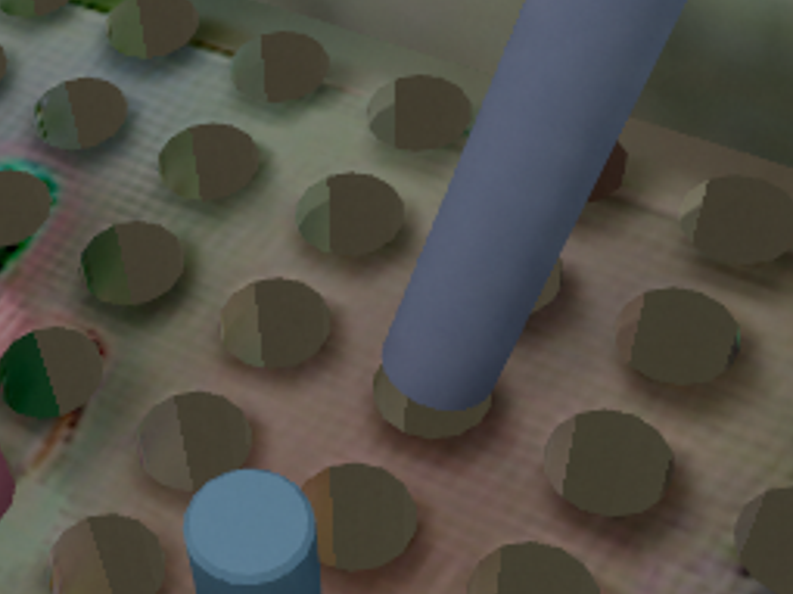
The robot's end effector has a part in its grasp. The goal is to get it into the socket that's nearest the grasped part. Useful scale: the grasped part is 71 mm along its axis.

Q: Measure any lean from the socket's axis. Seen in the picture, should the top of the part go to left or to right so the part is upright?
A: left

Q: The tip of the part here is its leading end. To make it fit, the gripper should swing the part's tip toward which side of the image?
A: Right

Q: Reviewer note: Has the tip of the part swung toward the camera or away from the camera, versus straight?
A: The tip has swung 8° toward the camera.

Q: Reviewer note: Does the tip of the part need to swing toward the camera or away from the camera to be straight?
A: The tip needs to swing 8° away from the camera.

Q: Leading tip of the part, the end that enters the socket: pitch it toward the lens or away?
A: Away
